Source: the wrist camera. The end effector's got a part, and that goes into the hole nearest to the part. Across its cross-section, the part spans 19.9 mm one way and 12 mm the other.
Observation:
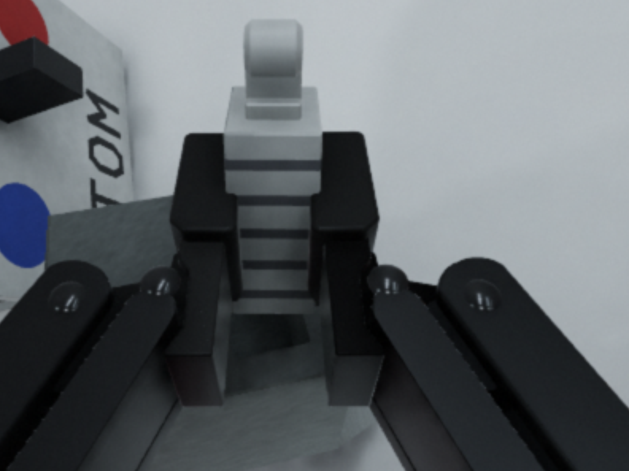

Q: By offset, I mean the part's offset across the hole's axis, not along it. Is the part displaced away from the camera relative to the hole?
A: No
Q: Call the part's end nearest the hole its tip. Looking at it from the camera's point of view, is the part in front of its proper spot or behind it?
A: front
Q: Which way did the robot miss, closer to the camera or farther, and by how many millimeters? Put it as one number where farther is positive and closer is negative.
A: -7 mm
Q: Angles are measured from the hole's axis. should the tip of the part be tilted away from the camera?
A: yes
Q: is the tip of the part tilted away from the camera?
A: no
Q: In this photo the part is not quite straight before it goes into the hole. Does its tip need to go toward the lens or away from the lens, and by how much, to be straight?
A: Away from the lens, 14°
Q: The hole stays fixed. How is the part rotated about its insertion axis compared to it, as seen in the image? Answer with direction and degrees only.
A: clockwise 13 degrees
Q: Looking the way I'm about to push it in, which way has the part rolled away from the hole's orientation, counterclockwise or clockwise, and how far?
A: Clockwise, 13°.
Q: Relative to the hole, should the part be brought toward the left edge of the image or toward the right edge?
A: It should be brought toward the left edge.
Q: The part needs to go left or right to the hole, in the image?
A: Left
